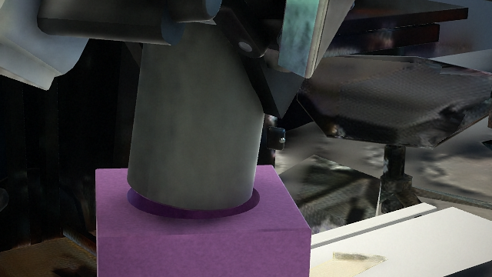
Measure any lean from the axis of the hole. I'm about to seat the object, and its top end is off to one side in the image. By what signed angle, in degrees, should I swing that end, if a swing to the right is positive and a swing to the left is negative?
-7°
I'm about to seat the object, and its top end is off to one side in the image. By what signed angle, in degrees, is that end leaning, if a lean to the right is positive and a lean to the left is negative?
7°
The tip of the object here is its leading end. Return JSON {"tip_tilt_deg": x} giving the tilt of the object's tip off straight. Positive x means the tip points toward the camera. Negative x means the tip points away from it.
{"tip_tilt_deg": -3}
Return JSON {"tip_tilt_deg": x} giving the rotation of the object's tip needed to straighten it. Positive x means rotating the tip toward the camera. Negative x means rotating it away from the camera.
{"tip_tilt_deg": 3}
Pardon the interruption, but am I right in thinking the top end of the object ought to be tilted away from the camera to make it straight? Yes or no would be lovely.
Yes
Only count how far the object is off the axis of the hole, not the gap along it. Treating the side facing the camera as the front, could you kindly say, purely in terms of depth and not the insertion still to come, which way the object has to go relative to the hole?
Toward the back
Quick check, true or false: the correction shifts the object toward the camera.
False
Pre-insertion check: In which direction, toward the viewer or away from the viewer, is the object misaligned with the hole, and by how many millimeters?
Toward the viewer, 5.6 mm
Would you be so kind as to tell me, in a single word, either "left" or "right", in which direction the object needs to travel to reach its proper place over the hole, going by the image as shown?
right
